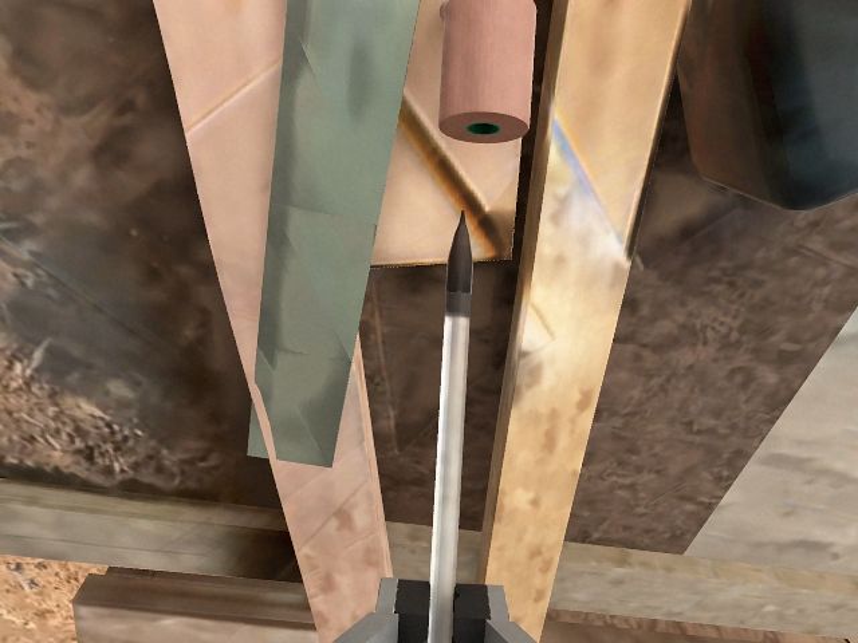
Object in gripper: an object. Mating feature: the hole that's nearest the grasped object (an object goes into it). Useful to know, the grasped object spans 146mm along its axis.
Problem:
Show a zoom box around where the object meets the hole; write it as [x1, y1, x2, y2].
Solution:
[330, 40, 580, 290]
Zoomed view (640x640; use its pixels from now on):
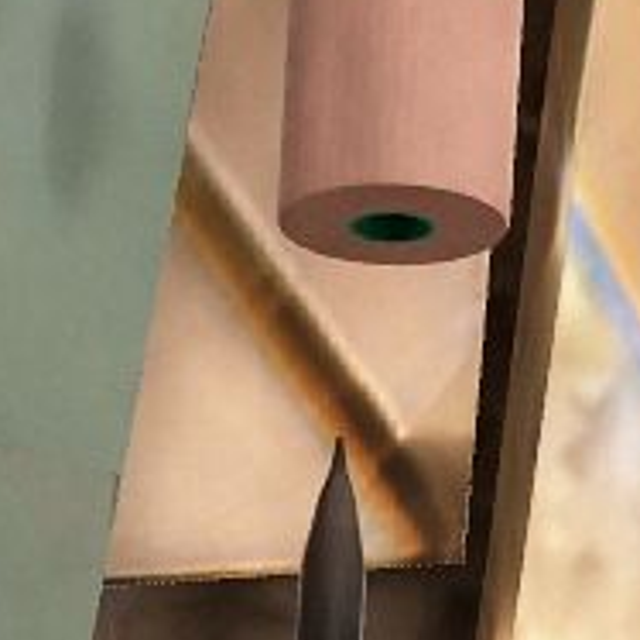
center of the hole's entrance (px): [391, 228]
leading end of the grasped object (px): [340, 437]
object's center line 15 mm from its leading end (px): [333, 565]
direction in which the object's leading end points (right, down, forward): [0.06, -1.00, 0.04]
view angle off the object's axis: 75.5°
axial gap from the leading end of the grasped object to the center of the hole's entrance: 23 mm
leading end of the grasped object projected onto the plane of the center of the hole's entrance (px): [351, 236]
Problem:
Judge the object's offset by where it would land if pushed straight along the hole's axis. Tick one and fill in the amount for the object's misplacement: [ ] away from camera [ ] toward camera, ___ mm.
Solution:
Away from camera, 3 mm
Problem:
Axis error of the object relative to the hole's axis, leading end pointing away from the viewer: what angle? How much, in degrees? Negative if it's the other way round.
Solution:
+3.3
